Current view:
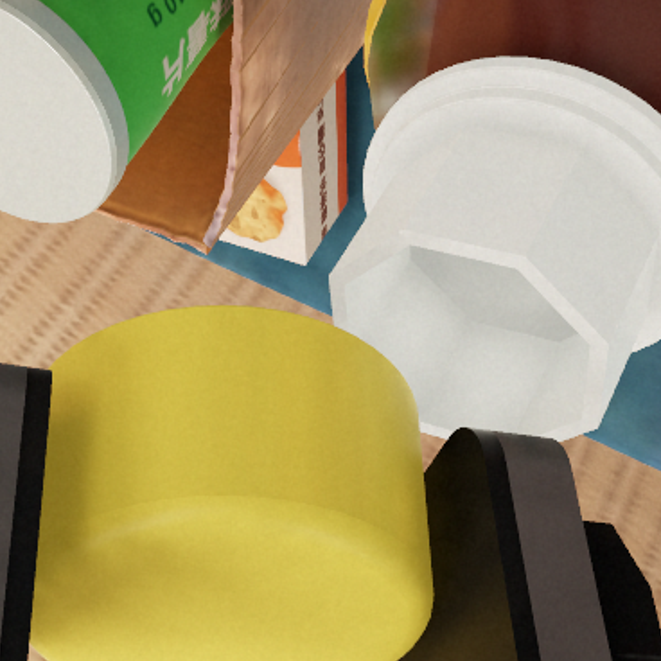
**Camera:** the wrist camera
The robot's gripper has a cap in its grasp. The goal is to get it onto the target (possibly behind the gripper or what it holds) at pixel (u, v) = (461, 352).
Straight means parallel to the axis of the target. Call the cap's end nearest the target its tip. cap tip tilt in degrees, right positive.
-27
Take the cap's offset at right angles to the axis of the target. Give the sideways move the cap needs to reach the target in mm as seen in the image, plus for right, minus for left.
+13.5 mm
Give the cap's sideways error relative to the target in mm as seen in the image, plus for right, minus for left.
-13.5 mm
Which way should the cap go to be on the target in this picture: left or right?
right
